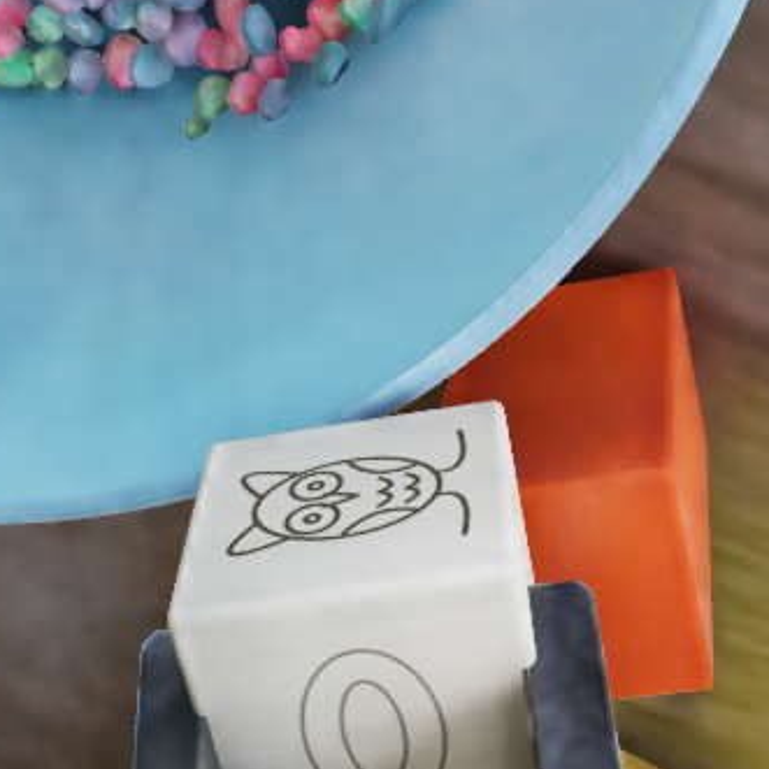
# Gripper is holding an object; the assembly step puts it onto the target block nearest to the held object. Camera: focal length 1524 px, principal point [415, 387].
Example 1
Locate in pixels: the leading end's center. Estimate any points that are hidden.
[381, 543]
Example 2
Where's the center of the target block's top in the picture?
[562, 599]
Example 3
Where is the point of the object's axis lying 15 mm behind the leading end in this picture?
[378, 630]
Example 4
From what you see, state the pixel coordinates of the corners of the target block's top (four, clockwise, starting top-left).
[404, 502], [671, 466], [715, 694], [463, 719]
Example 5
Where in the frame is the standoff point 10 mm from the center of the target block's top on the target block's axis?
[555, 652]
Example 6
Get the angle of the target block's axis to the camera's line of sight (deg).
33°
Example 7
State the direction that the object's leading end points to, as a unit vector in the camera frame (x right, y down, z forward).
[0.00, -0.46, 0.89]
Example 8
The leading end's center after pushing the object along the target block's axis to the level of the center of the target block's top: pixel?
[395, 502]
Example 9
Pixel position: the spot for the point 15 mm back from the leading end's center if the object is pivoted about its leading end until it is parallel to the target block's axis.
[353, 625]
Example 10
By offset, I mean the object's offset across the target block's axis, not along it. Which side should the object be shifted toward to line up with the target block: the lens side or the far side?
the far side
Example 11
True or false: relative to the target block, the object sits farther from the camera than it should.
False
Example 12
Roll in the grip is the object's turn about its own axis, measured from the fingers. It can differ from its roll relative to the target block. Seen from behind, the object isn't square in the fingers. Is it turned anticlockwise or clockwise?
anticlockwise
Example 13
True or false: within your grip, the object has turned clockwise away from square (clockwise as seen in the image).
False
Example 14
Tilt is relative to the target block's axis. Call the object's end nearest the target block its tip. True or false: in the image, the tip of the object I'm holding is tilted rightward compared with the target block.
False
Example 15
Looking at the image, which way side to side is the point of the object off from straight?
Left
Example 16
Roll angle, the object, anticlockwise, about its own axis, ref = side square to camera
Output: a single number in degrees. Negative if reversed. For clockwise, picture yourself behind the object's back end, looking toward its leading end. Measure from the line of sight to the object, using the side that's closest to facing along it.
13
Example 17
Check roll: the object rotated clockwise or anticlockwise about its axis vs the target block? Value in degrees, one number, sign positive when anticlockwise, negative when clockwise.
-4
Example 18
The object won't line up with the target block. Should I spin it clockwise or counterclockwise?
Spin it 4° counterclockwise.
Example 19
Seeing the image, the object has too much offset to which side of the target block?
The left
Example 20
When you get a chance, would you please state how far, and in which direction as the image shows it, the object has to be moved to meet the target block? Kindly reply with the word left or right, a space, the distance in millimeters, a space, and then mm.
right 20 mm
